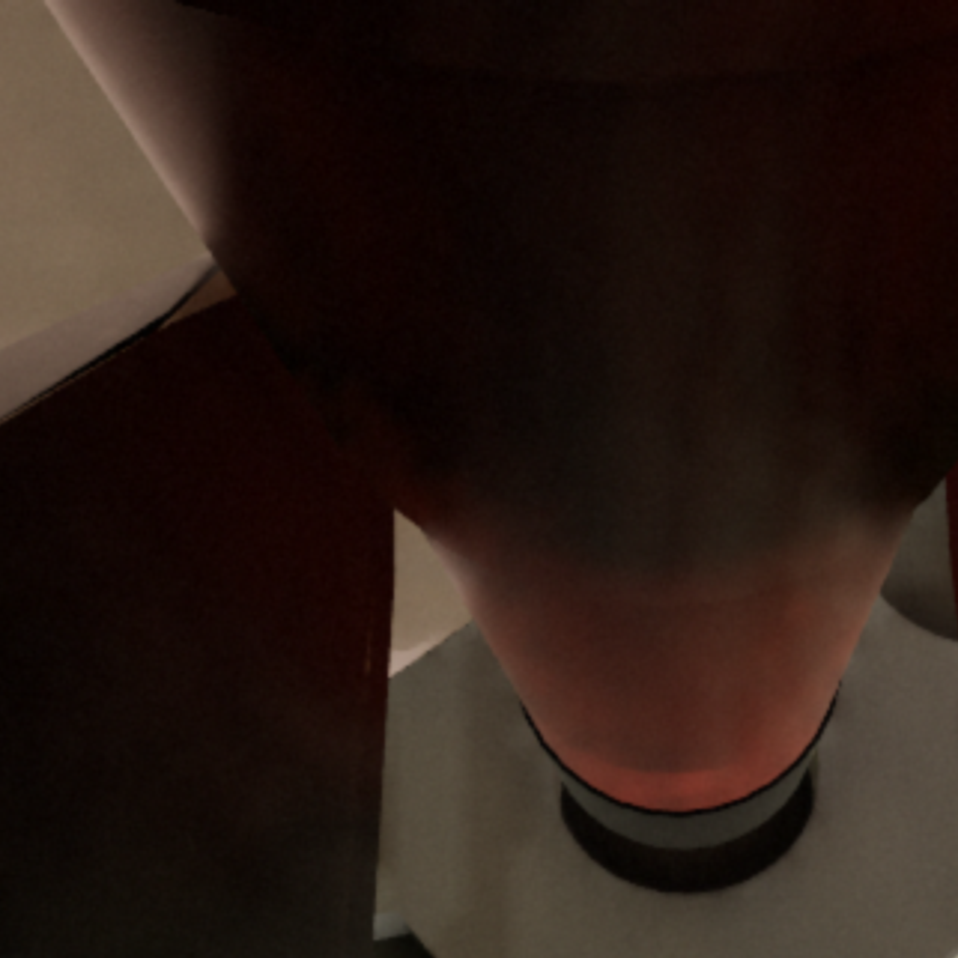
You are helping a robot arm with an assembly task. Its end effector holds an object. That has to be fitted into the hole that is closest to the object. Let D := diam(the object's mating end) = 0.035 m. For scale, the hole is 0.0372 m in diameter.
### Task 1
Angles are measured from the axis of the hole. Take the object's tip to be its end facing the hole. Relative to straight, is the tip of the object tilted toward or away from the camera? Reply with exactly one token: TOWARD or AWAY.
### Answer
AWAY
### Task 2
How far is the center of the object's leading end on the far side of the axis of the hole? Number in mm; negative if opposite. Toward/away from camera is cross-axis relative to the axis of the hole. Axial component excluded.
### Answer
0.3
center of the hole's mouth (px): (686, 767)
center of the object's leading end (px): (682, 716)
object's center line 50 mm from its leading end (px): (673, 552)
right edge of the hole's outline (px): (819, 762)
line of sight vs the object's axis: 16°
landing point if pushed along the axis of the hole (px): (684, 765)
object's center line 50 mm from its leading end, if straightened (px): (671, 458)
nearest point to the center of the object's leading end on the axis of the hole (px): (684, 718)
